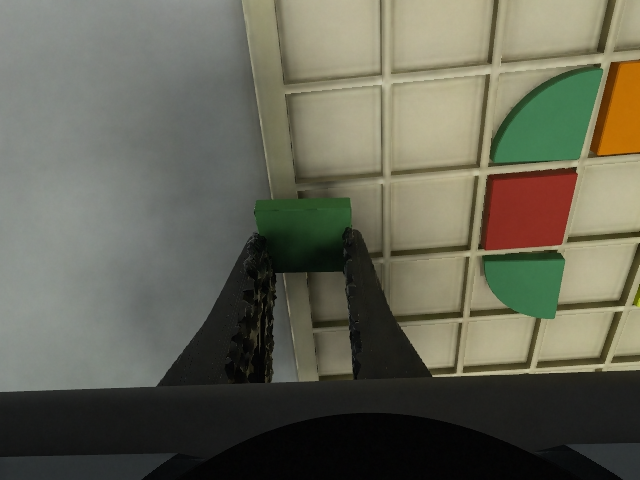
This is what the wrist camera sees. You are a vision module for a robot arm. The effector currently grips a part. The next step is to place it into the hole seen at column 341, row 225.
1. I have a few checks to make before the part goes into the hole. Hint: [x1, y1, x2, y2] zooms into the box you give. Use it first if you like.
[180, 10, 440, 270]
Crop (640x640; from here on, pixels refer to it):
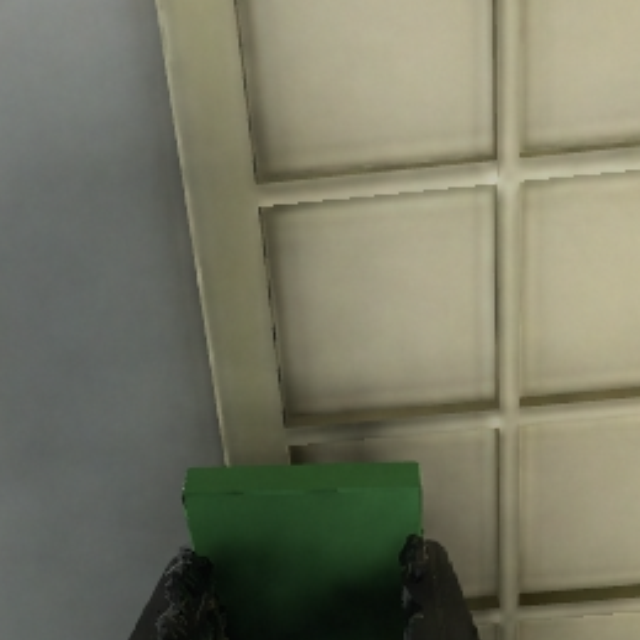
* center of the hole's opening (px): (398, 530)
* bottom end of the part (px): (310, 546)
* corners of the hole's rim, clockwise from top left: (284, 443), (499, 426), (502, 610), (306, 624)
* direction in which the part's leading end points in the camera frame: [0.01, -0.72, 0.70]
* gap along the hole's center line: 15.5 mm
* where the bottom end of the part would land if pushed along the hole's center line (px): (314, 489)
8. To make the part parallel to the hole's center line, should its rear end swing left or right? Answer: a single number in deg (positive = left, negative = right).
-1
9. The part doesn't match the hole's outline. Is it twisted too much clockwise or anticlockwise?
clockwise
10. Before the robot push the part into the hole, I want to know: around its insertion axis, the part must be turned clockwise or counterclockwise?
Counterclockwise
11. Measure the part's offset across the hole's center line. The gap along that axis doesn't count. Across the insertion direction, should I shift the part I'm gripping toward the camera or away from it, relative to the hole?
I should shift it away from the camera.
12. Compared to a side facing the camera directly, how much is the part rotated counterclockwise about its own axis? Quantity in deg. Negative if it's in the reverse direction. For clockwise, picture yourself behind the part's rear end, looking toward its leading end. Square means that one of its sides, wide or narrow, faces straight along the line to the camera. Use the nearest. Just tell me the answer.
6
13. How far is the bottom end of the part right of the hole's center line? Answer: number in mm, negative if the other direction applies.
-11.0
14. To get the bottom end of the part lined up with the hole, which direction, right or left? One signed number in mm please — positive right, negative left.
11.0
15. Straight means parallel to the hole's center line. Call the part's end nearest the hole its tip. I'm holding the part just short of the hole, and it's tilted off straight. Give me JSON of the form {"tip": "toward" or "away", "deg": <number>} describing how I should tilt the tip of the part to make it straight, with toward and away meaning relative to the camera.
{"tip": "away", "deg": 16}
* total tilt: 16 deg
